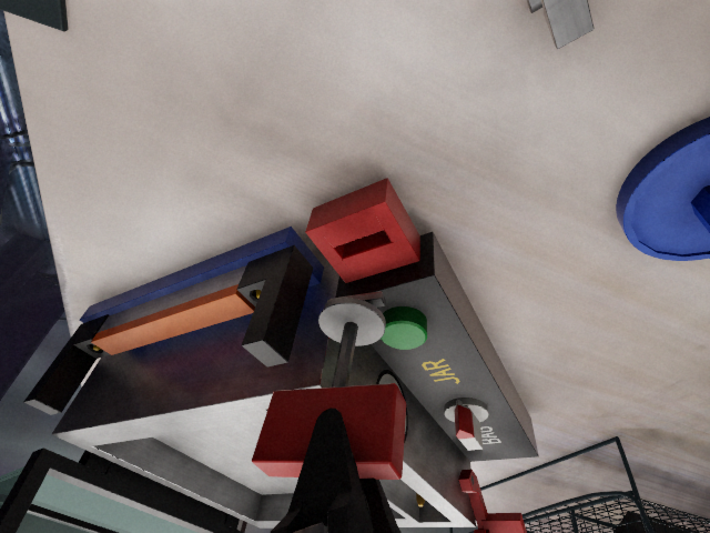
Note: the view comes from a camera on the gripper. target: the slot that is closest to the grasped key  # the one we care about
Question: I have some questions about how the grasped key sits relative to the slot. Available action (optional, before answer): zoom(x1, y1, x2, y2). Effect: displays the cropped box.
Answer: zoom(180, 210, 480, 510)
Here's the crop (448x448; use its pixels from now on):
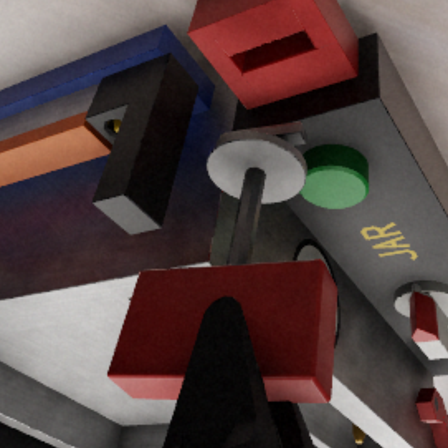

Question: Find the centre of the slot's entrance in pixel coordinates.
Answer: [271, 52]

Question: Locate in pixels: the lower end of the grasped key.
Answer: [263, 130]

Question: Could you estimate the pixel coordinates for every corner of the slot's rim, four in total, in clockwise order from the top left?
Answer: [229, 57], [304, 30], [315, 48], [241, 73]

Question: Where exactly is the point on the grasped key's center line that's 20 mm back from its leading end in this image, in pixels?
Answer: [252, 189]

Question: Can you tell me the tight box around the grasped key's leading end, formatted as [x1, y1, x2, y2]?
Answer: [222, 118, 307, 141]

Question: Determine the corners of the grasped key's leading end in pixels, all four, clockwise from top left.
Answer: [222, 130], [302, 118], [307, 130], [228, 141]

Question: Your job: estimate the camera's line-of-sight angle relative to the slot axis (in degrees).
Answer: 42

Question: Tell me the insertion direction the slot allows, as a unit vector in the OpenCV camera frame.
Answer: [0.11, -0.70, 0.70]

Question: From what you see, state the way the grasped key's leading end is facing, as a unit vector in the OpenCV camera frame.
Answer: [0.15, -0.68, 0.72]

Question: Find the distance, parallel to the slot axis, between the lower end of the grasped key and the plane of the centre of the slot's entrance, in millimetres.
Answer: 34.3 mm

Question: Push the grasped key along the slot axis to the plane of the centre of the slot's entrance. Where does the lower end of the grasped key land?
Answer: [275, 47]

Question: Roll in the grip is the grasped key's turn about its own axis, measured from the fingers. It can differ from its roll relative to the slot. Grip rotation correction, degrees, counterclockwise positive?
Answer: +9°

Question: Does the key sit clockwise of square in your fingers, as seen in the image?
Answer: Yes

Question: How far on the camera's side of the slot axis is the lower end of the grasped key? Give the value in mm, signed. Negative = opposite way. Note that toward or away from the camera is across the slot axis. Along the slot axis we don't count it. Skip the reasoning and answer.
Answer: 2.4

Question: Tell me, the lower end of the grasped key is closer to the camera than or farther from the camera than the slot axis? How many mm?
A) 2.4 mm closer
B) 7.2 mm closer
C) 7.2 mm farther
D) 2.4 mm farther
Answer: A

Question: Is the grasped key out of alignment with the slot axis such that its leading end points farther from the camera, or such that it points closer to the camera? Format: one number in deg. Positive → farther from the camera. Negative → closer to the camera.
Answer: 1

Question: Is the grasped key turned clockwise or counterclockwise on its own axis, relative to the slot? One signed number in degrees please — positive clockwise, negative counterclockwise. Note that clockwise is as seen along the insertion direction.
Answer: 9

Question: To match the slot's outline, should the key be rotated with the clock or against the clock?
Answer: against

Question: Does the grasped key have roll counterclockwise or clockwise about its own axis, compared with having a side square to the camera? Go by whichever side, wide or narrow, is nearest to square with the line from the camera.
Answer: counterclockwise

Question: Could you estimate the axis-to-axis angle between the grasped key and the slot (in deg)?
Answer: 2
